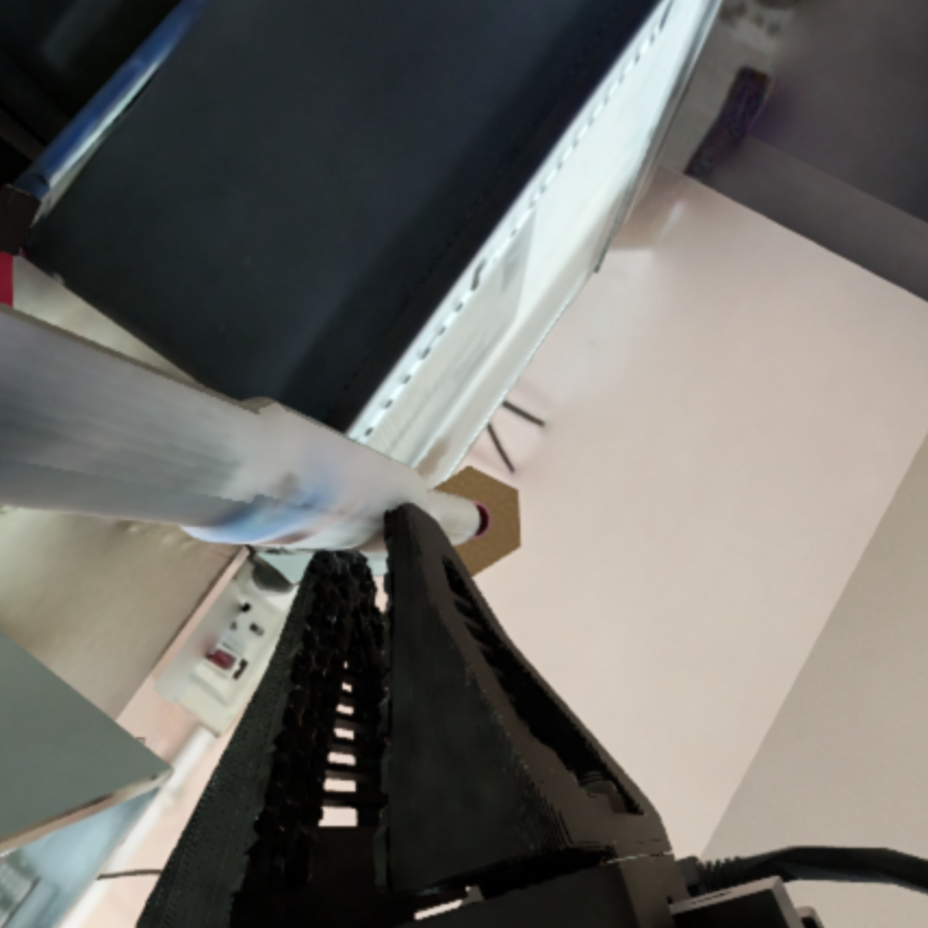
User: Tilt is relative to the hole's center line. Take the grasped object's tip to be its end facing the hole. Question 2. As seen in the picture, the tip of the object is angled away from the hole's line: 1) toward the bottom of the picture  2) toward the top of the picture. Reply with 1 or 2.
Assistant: 1

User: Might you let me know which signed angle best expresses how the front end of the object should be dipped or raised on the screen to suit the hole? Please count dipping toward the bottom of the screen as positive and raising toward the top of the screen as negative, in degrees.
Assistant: -5°

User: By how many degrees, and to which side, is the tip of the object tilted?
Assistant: 14° to the right

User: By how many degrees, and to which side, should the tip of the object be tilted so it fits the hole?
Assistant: 14° to the left

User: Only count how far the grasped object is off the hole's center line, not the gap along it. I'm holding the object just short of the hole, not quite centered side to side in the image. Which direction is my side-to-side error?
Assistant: Rightward.

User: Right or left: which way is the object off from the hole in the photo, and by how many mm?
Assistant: Right, 7 mm

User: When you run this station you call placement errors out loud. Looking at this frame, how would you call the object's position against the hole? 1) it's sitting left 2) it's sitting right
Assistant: 2
